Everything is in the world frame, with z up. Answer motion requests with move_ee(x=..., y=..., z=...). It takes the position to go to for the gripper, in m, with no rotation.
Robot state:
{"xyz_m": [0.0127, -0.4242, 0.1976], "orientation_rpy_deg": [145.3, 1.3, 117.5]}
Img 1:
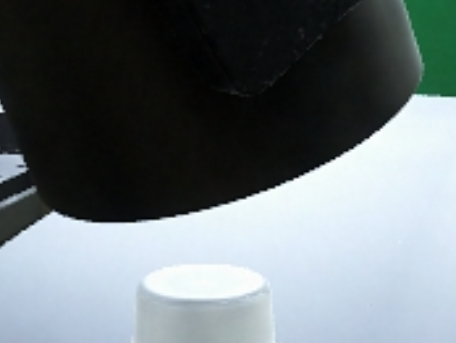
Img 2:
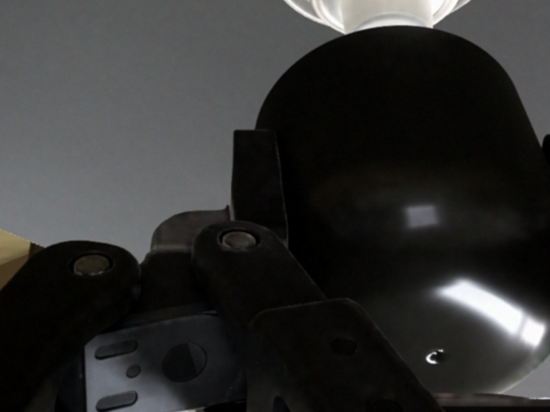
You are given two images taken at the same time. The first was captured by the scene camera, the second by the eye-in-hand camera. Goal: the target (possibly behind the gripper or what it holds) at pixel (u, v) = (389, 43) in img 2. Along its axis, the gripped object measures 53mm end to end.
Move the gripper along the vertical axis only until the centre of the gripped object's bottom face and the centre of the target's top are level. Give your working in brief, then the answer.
Now at [0.0127, -0.4242, 0.1976]
Move by [0.0000, 0.0000, -0.0217]
x: 0.0127 + 0.0000 = 0.0127
y: -0.4242 + 0.0000 = -0.4242
z: 0.1976 - 0.0217 = 0.1759
So: move_ee(x=0.0127, y=-0.4242, z=0.1759)
